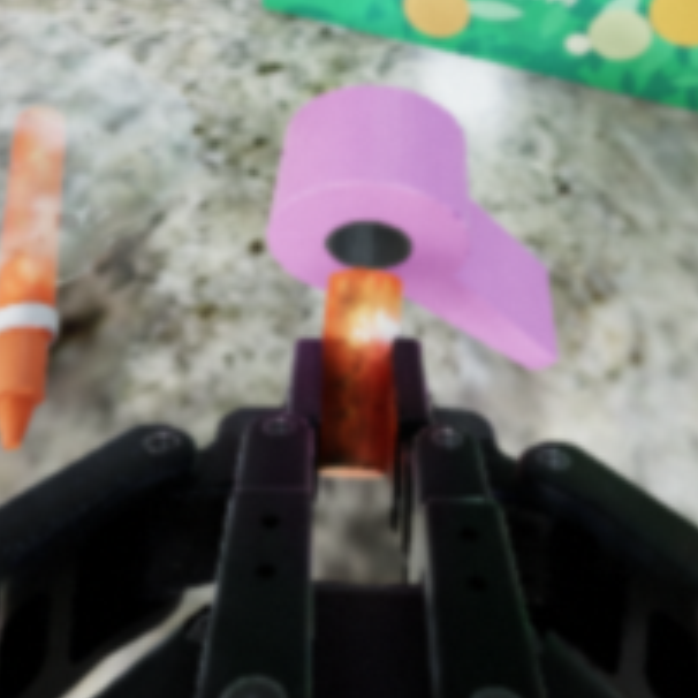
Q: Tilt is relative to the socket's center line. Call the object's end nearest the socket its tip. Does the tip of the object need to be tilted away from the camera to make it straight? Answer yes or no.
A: yes

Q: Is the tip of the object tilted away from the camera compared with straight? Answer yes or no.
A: no
